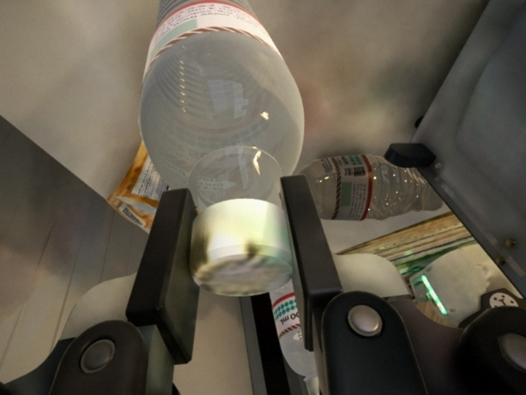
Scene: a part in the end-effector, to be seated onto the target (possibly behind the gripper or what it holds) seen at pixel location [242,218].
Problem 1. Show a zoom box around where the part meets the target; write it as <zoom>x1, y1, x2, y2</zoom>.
<zoom>180, 150, 330, 300</zoom>
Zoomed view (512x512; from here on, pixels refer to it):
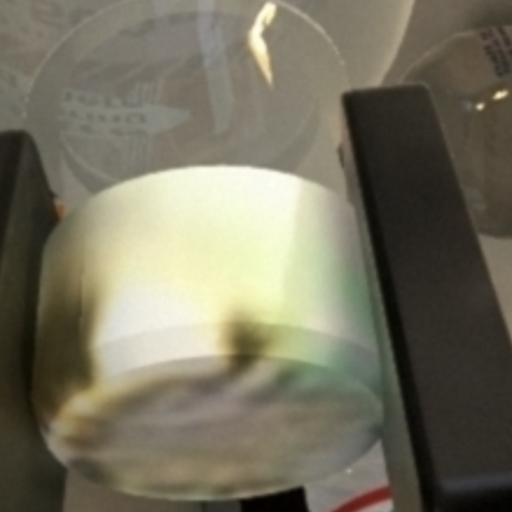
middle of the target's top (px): x=212, y=234
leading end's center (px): x=212, y=271
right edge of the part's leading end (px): x=379, y=256
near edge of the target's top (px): x=194, y=132
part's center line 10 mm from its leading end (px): x=216, y=385
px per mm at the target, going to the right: 12.0
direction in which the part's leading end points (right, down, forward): [-0.08, -0.77, 0.63]
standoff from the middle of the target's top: 3.8 mm
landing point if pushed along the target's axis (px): x=206, y=236
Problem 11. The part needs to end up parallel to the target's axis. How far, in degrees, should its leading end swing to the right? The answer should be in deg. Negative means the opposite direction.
-7
